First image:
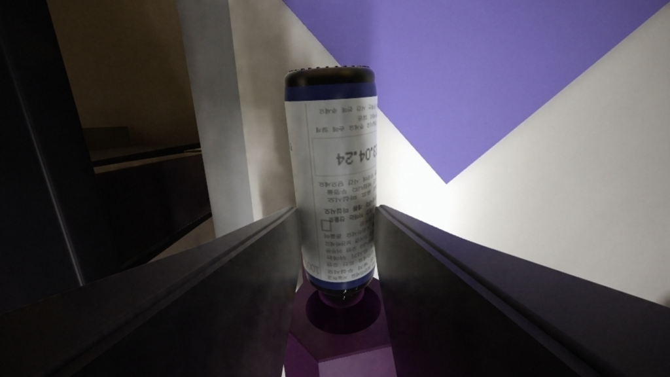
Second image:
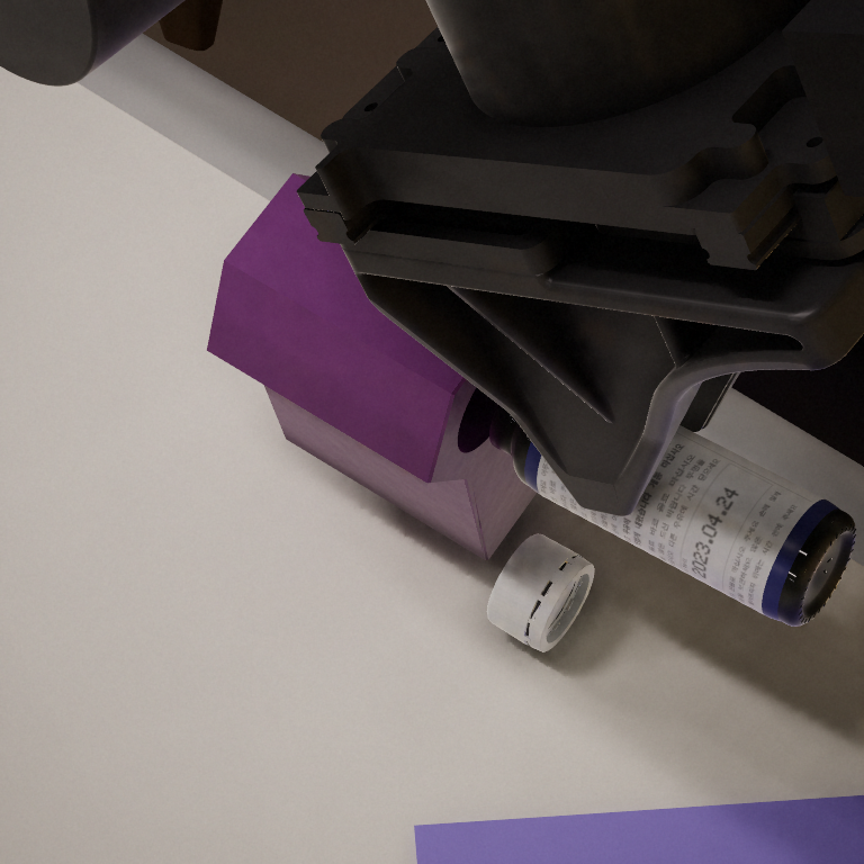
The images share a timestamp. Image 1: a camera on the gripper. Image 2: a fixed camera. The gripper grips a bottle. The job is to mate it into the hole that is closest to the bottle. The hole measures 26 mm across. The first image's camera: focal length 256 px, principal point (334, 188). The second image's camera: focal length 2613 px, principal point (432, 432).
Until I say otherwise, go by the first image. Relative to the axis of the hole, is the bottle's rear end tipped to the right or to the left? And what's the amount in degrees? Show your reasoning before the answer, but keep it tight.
Leading end at (341, 289)
50 mm back along its center line: (333, 149)
If it were straight, that would be at (331, 146)
The difference has a component of 1.7 px to the right
At about 3.43 px/mm, that's 1.7 / 3.43 = 0.5 mm
Its rear end leans asin(0.5 / 50) = 1° that way, so its leading end points to the left
Final answer: 1° right
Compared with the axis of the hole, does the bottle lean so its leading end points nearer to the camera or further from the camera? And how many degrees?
6° further
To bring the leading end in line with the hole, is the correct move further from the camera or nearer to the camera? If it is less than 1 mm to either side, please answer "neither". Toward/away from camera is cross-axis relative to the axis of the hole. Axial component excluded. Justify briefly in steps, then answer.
The first image: leading end at (341, 289), hole at (343, 304)
The second image: leading end at (513, 409), hole at (495, 394)
Let g be the gap along the axis, d the offset away from the first image's camera, and s the offset to the right in the first image
s ≈ -0.3 mm
In the first image it looks 4.6 mm out along the axis: 0.78 g + 0.63 d = 4.6
In the second image it looks 4.4 mm out along the axis: 0.95 g + 0.26 d - 0.15 s = 4.4
Solving: g = 3.9 mm, d = 2.5 mm
Final answer: nearer
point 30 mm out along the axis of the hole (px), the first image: (337, 223)
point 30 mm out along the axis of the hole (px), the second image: (626, 470)
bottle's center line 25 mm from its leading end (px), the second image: (621, 466)
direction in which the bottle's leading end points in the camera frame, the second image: [-0.81, -0.43, 0.40]
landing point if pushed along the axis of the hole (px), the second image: (496, 400)
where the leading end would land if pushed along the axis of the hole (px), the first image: (342, 299)
